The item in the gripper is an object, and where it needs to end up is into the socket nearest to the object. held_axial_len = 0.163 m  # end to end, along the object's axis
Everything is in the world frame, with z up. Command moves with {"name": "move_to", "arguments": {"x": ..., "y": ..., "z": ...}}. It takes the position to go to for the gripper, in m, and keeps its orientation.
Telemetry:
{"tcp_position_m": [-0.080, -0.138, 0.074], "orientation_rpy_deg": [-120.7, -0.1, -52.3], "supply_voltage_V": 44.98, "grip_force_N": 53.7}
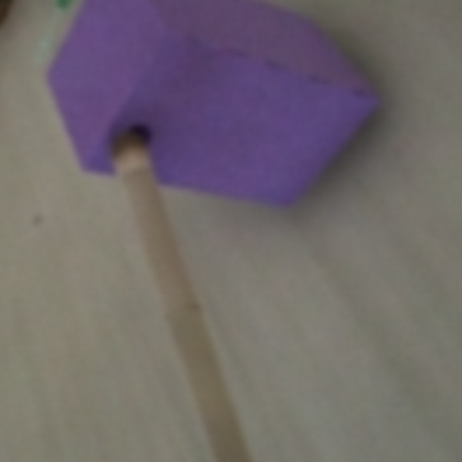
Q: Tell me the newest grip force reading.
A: 53.7 N
